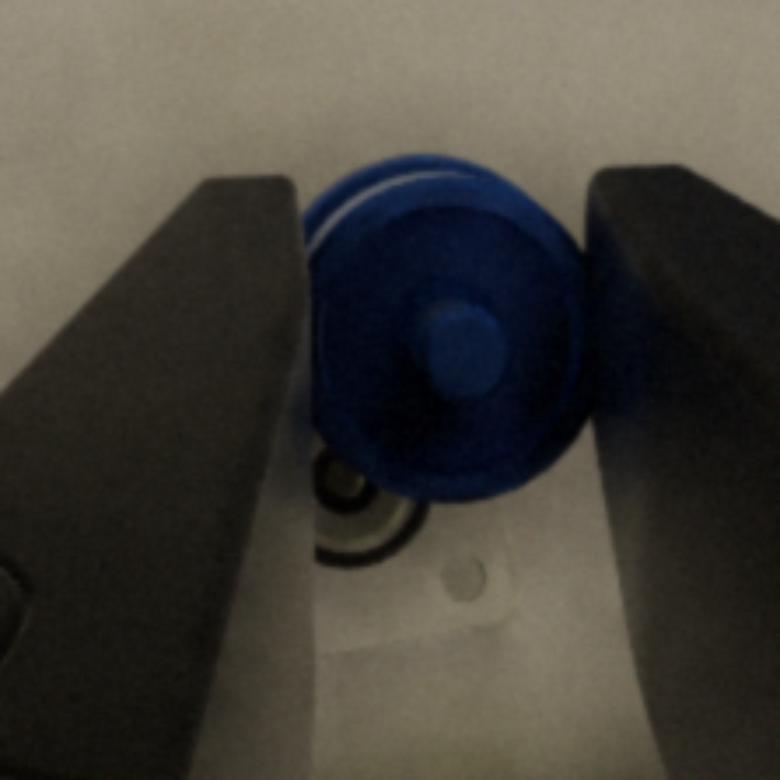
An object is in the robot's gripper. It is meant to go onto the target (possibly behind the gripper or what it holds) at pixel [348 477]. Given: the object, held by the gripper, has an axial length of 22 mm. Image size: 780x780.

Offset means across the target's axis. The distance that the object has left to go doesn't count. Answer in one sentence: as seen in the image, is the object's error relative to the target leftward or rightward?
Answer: Its error is rightward.
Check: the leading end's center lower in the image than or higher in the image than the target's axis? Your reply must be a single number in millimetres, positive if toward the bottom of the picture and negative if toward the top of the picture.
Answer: -7.7
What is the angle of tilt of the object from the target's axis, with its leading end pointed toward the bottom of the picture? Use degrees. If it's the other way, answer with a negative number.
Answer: -9
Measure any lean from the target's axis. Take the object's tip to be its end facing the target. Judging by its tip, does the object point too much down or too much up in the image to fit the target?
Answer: up
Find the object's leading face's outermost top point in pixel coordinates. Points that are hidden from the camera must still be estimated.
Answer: (420, 152)
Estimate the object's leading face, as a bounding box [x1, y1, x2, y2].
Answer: [268, 153, 572, 466]
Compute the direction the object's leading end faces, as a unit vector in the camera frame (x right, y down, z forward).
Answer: [-0.04, 0.14, 0.99]
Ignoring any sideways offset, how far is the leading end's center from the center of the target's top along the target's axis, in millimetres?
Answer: Can't tell exactly from nearly end-on: about 0 to 5 mm. A side view would settle it.
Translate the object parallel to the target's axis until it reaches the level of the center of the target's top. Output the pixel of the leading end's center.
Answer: (415, 312)
